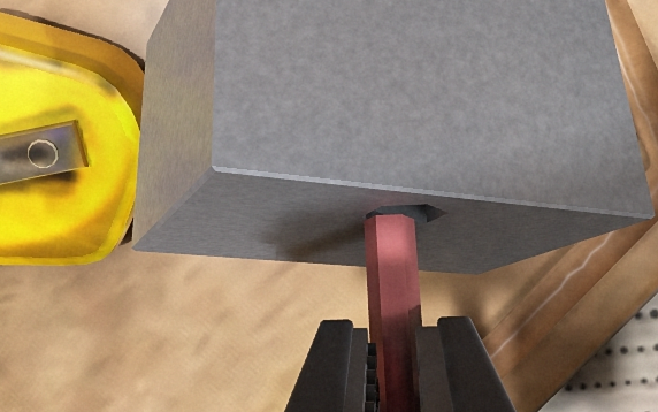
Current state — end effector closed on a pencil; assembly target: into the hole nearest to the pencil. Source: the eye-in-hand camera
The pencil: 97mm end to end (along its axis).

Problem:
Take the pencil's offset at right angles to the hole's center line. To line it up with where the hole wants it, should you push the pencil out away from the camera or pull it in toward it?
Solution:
Pull in
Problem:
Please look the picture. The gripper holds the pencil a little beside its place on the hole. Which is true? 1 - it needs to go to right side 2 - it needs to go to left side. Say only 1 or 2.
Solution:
1
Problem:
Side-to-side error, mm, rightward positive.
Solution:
-2.5 mm
